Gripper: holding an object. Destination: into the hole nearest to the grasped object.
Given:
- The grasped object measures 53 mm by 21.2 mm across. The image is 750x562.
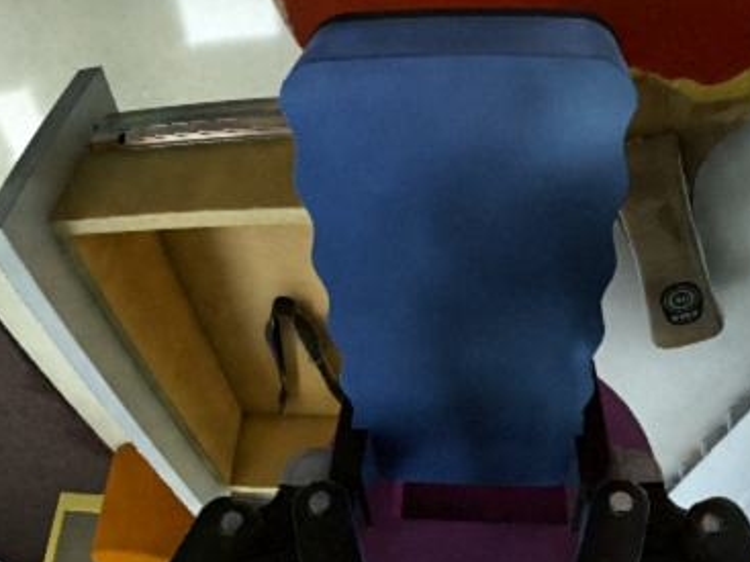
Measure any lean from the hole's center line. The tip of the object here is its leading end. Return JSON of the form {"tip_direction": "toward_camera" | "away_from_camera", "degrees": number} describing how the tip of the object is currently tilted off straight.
{"tip_direction": "toward_camera", "degrees": 9}
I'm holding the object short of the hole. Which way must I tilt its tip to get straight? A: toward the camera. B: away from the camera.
B
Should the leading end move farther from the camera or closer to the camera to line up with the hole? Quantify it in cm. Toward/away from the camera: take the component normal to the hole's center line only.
farther, 0.07 cm
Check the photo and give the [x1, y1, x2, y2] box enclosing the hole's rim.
[389, 440, 589, 525]
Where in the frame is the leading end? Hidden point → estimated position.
[470, 450]
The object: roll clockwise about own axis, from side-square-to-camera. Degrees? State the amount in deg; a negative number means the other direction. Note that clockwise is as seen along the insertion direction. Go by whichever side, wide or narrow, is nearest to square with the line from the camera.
4
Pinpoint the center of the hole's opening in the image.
[491, 482]
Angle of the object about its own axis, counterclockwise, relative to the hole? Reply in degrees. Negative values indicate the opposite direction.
0
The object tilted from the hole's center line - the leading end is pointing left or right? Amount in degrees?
right, 1 deg
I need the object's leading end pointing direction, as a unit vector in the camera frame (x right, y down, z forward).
[0.07, 0.66, 0.75]
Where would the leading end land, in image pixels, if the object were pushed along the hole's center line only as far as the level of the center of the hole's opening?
[469, 483]
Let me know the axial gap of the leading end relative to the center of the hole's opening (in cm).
2.16 cm
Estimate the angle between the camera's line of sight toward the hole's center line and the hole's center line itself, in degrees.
23 deg
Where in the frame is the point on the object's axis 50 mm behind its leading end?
[467, 306]
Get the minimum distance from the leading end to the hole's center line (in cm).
0.60 cm
